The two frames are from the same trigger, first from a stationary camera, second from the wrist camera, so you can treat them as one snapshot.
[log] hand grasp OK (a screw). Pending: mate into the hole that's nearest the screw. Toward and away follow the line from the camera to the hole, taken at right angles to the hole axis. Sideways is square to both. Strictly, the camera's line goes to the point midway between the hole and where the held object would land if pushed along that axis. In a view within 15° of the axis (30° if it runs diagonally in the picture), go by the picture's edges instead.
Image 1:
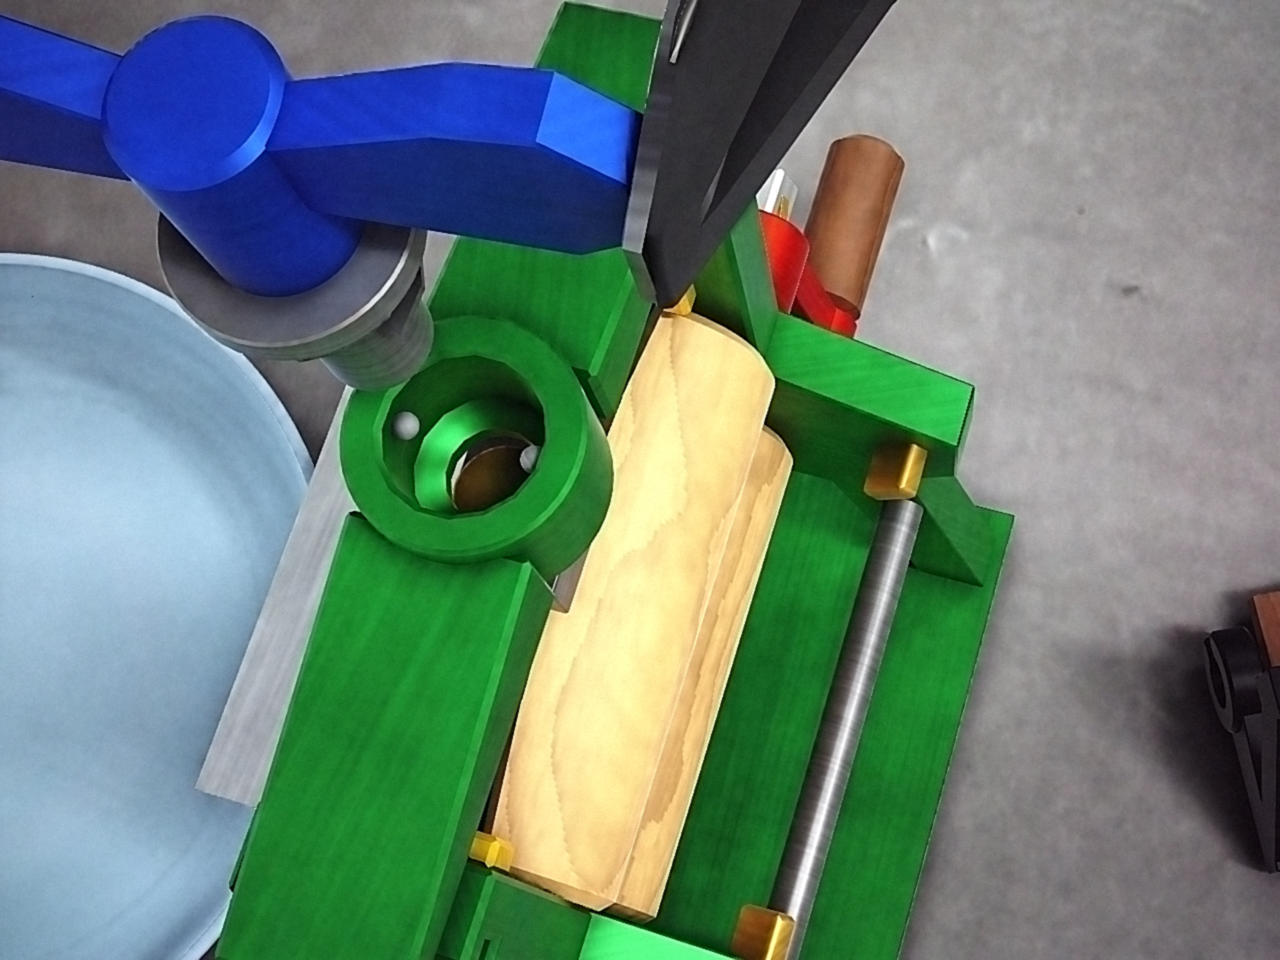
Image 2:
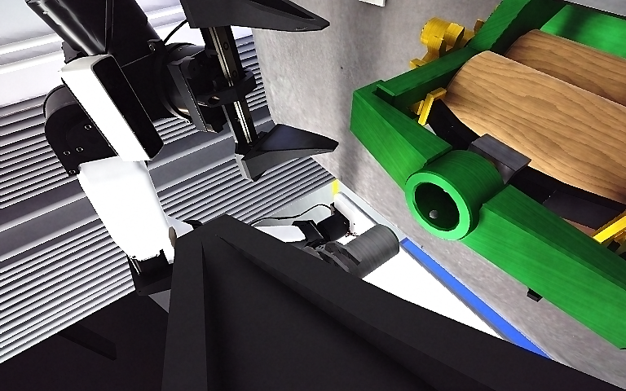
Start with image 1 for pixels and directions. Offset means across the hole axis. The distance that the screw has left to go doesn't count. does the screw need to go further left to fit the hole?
no
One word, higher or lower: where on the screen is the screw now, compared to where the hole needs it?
higher
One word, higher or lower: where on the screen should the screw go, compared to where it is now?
lower
